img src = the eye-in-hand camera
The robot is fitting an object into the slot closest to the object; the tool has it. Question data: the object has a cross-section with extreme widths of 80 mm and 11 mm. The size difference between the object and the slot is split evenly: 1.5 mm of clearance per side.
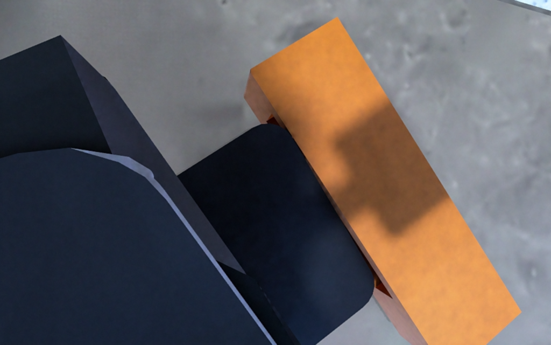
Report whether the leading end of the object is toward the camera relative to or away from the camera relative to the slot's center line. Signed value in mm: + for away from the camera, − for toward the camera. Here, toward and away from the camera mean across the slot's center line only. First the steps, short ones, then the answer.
Leading end at [327, 205], slot at [327, 207]
Gap along the axis ≈ 0.4 mm
Pushed straight in, it lands at [328, 204]
Its miss has a component of 2.3 px toward the camera
Scale that way ≈ 0.63 px/mm
Offset = 2.3 / 0.63 = 3.7 mm
Final answer: -3.7
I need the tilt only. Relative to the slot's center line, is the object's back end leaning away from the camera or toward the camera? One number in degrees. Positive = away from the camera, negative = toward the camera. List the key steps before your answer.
If it were straight, the object would be seen about 76° from end-on
It's seen about 77° from end-on
Its back end leans 77 - 76 = 1° away from the camera, so its leading end points toward the camera
Final answer: 1
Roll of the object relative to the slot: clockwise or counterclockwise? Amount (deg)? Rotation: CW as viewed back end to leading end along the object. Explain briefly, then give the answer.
Across its leading end, its midline runs from [280, 125] to [369, 276]
Matched to the slot, that would run from [277, 127] to [376, 280]
So it's rolled about 9° clockwise
Final answer: clockwise, 9°
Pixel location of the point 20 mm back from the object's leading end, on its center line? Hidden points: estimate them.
[284, 236]
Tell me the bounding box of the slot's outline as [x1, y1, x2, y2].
[266, 113, 393, 299]
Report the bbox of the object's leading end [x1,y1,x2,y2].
[276, 124, 377, 281]
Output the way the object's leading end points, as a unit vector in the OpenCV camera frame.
[0.82, -0.55, 0.16]
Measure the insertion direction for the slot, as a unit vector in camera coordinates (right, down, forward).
[0.82, -0.55, 0.17]
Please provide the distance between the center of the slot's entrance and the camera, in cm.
12.6 cm
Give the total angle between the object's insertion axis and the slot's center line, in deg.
1°
